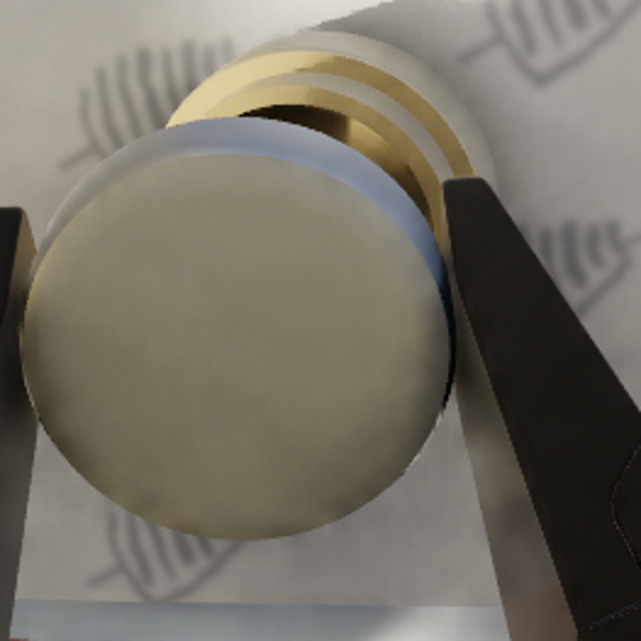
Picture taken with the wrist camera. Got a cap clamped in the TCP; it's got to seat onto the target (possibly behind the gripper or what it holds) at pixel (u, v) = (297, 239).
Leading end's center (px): [240, 313]
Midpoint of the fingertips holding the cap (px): [220, 227]
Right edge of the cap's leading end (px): [452, 312]
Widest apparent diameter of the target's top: 318 px
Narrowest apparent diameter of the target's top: 293 px
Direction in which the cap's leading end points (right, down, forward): [0.05, -0.29, 0.96]
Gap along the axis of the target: 24.5 mm
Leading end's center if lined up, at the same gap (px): [237, 317]
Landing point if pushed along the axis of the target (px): [300, 235]
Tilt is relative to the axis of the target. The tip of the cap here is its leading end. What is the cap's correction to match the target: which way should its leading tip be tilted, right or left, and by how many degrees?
Right, 12 degrees
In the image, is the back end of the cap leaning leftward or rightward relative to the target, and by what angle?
Rightward, 12°
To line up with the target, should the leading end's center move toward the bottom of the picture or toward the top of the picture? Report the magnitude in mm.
Down, 0.4 mm
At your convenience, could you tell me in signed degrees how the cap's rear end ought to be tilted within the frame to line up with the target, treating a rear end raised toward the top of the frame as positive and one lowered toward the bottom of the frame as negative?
+6°
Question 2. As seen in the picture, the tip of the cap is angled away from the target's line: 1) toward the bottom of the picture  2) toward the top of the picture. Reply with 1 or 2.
2
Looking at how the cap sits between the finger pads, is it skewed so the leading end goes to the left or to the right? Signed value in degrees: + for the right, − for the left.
+2
